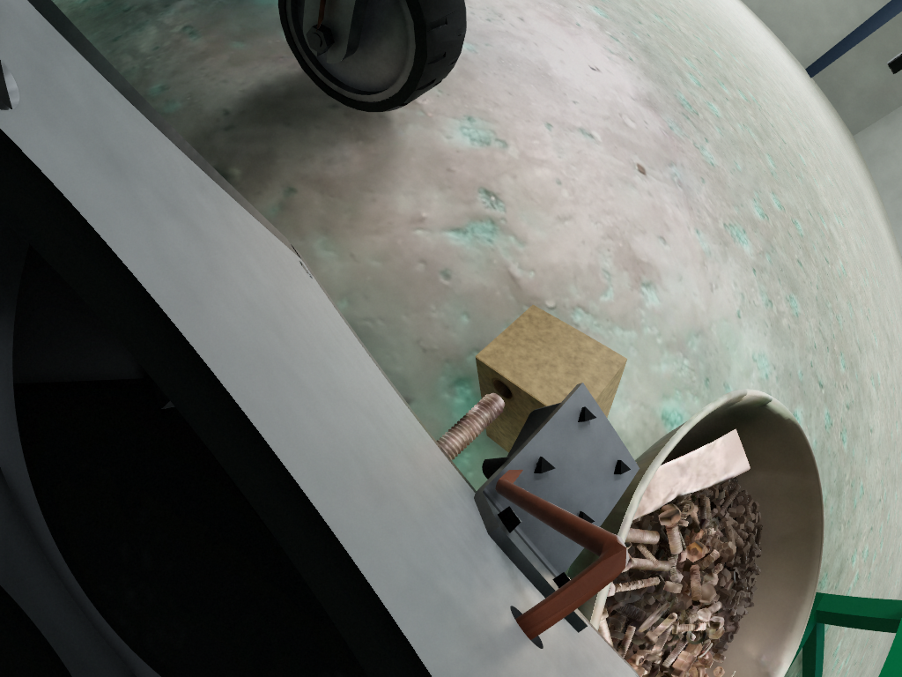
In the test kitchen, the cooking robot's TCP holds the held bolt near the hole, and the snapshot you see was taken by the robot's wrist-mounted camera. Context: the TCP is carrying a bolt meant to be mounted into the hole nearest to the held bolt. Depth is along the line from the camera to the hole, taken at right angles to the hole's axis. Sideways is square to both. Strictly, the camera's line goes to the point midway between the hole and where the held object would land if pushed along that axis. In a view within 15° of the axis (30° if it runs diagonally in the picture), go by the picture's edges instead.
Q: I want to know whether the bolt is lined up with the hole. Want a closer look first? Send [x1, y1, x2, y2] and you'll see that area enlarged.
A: [430, 360, 560, 490]
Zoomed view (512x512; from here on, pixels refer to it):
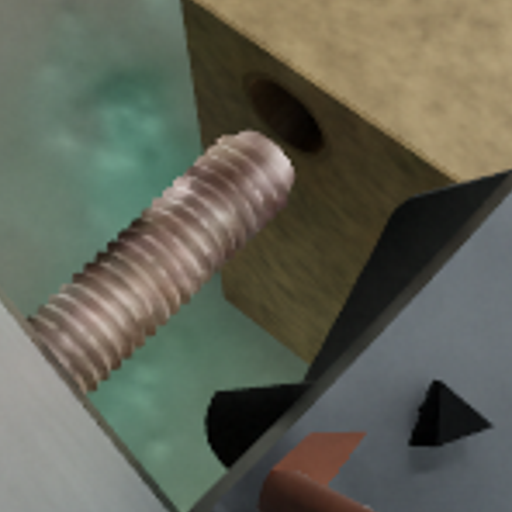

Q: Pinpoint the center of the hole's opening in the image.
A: (286, 116)

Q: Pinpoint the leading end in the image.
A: (267, 158)

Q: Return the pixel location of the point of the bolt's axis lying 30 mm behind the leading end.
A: (97, 320)

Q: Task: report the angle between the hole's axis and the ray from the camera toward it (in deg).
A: 67°

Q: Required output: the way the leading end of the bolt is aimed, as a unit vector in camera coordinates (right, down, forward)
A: [0.70, -0.57, 0.43]

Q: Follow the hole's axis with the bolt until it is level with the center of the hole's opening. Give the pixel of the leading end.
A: (303, 123)

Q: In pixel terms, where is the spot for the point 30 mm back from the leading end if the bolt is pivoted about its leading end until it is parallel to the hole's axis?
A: (94, 323)

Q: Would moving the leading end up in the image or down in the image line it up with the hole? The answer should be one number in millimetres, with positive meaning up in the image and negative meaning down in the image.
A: 2

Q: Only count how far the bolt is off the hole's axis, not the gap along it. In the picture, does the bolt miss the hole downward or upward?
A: It misses downward in the picture.

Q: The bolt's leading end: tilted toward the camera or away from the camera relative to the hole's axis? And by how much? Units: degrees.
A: away, 3°

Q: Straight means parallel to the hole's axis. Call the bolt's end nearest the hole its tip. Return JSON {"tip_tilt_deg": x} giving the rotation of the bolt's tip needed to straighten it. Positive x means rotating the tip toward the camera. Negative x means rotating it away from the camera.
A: {"tip_tilt_deg": 3}

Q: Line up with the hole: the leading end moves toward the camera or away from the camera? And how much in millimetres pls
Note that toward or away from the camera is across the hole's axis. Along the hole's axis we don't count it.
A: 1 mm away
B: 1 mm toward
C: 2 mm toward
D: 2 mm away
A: D

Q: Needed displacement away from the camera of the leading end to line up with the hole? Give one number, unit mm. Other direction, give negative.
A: 2
